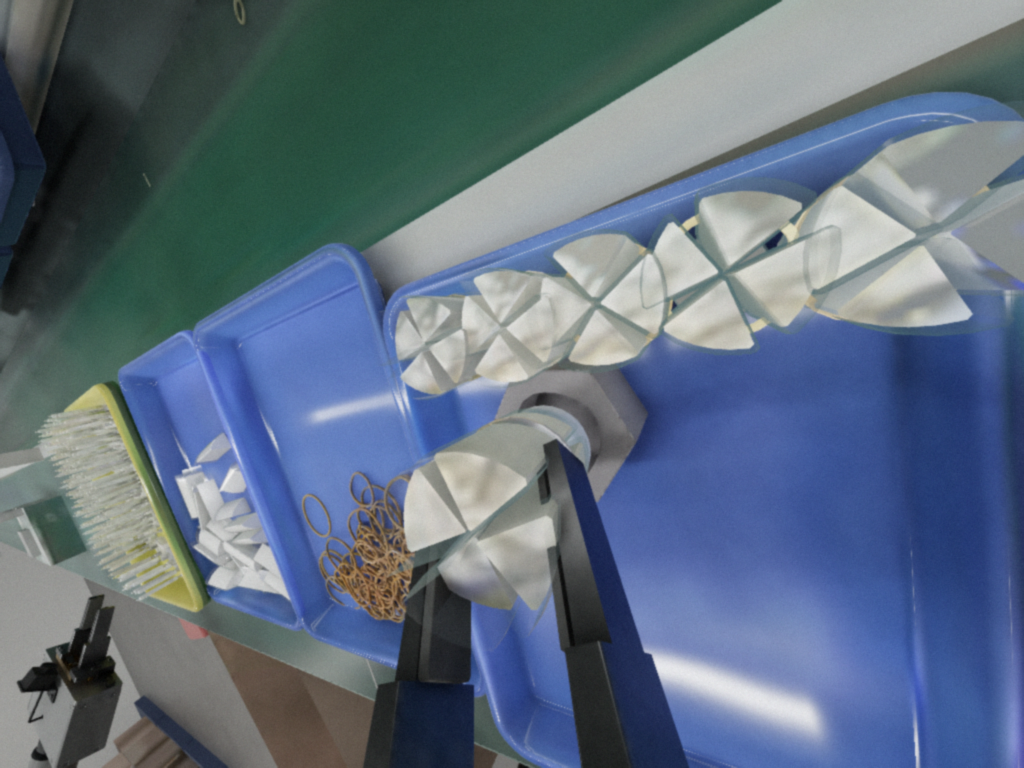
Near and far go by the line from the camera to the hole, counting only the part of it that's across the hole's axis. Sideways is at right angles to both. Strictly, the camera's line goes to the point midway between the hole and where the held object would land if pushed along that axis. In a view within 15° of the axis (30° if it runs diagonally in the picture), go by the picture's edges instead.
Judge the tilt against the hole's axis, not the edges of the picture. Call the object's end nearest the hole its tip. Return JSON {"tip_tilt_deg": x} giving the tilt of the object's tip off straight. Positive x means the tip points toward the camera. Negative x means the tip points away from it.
{"tip_tilt_deg": -10}
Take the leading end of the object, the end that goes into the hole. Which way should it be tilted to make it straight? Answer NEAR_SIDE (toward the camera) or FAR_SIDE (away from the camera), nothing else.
NEAR_SIDE
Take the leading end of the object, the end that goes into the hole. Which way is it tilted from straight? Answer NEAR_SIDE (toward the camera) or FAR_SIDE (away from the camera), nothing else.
FAR_SIDE
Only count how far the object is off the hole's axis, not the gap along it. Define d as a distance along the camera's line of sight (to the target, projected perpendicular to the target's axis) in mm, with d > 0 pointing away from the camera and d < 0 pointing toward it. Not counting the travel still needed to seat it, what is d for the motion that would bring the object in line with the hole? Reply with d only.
3.9
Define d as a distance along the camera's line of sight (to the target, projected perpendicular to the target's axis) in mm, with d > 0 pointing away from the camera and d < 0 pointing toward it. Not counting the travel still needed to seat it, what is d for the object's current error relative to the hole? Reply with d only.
-3.9
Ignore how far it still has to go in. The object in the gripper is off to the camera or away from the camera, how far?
To the camera, 3.9 mm.
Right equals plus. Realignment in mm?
-0.9 mm
